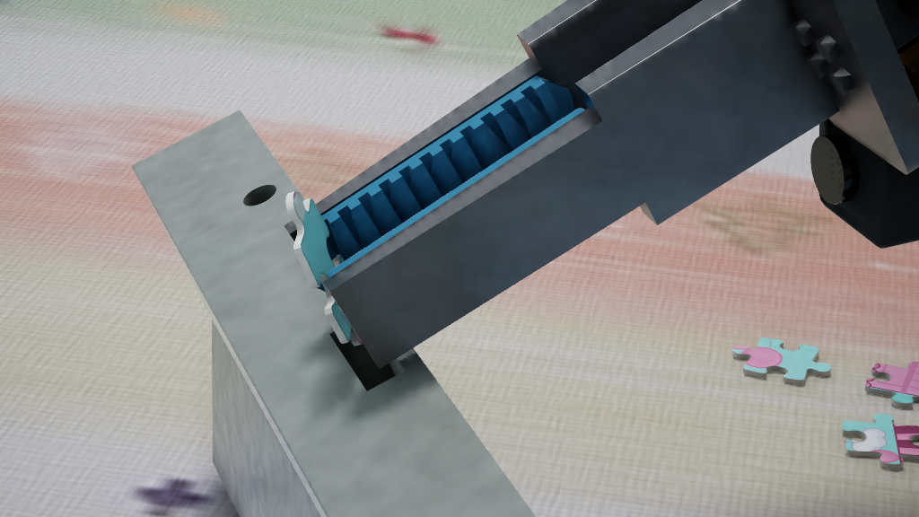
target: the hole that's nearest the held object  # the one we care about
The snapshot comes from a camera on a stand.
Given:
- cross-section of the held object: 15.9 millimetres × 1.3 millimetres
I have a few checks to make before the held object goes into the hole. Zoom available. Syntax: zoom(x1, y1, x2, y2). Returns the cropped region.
zoom(190, 90, 520, 420)
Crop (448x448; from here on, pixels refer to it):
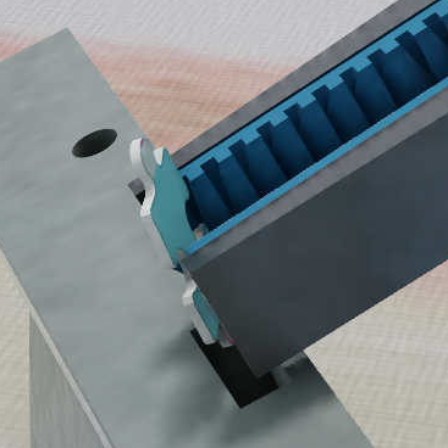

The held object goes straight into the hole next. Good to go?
No. Twist the held object 24 degrees anticlockwise, as seen from its back end. Then guide it straight in.

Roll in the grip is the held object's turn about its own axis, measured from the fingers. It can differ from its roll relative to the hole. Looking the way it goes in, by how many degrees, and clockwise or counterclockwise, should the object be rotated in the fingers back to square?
It should be rotated 24° counterclockwise back to square.

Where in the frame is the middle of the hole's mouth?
(239, 355)

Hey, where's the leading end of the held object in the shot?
(232, 340)

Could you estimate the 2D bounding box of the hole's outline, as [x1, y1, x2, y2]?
[189, 304, 292, 408]

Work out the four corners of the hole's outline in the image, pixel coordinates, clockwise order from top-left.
(189, 331), (238, 304), (292, 380), (240, 408)

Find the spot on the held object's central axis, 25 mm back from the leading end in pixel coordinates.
(150, 174)

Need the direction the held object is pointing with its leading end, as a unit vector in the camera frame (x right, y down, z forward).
[0.36, 0.79, 0.50]

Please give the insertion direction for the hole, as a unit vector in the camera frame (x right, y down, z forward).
[0.35, 0.79, 0.50]

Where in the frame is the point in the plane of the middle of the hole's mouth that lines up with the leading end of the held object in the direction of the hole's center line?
(239, 353)
